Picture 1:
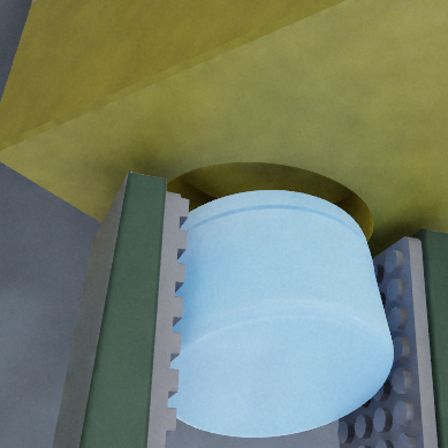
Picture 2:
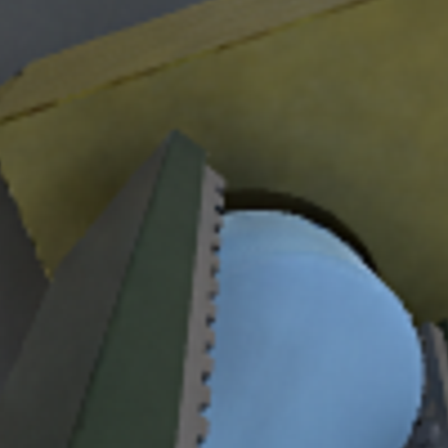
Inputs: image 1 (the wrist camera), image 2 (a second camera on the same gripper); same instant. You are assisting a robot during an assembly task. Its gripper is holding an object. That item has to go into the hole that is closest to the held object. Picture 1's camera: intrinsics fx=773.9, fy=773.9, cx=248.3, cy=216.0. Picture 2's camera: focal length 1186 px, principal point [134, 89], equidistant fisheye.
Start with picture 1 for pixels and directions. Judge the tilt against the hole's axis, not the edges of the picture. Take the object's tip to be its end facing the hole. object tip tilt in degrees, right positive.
-11
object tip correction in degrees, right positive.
11
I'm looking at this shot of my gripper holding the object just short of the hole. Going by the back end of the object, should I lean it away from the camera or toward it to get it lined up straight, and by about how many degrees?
Away from the camera, 15°
